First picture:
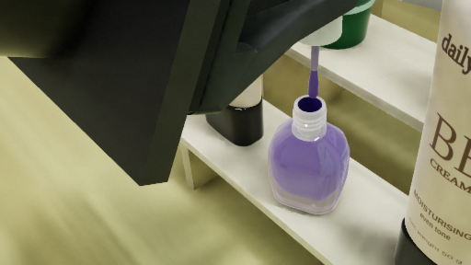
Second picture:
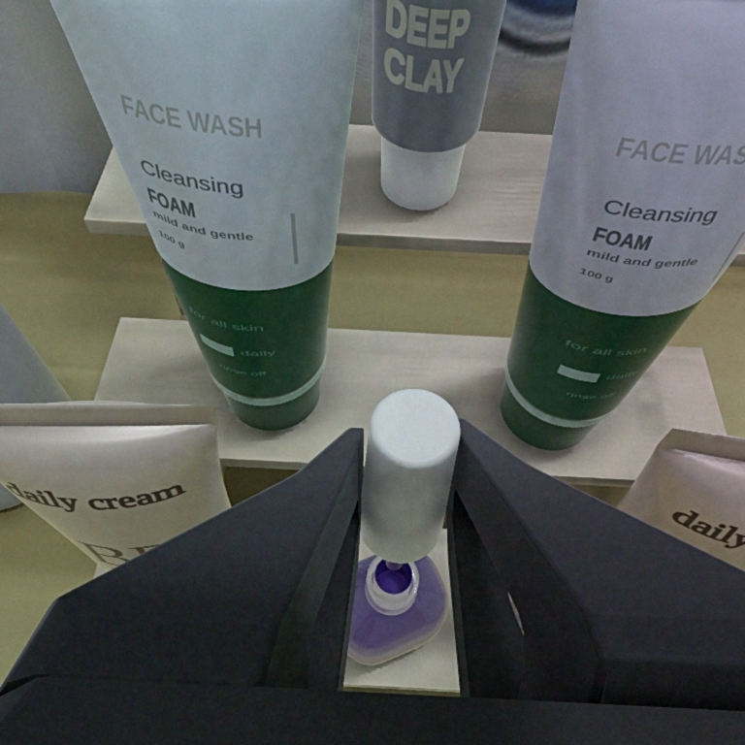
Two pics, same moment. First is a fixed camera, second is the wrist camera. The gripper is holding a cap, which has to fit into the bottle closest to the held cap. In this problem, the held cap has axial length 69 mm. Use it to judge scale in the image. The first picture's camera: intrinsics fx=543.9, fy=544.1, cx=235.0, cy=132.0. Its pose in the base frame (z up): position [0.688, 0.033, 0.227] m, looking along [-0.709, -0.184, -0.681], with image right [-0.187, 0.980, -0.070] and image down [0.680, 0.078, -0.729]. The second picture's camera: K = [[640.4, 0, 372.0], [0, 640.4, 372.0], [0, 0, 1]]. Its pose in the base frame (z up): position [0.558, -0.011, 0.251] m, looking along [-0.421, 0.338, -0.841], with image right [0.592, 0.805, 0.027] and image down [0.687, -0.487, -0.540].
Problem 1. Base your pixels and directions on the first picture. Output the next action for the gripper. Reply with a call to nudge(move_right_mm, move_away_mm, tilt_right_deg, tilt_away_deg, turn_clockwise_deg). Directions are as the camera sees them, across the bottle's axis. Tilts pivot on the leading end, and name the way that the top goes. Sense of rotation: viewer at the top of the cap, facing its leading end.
nudge(-1.1, -1.4, -1, -1, 0)
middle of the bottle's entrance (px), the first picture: (309, 104)
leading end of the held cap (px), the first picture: (312, 96)
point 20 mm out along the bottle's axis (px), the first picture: (311, 60)
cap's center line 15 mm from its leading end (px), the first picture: (314, 63)
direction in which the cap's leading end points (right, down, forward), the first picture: [0.06, 0.74, 0.67]
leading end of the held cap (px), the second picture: (393, 564)
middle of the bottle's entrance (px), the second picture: (393, 574)
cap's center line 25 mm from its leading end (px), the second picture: (399, 526)
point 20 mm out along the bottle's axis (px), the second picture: (398, 549)
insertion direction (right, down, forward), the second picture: [-0.03, 0.54, 0.84]
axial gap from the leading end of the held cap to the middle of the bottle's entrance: 2.8 mm
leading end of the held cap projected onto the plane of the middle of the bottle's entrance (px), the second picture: (393, 567)
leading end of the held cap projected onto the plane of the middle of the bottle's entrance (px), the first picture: (312, 101)

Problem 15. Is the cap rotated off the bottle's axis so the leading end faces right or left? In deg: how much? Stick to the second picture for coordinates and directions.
right, 0.7 degrees

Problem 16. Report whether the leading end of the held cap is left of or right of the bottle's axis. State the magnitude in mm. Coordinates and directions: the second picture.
left, 0.5 mm
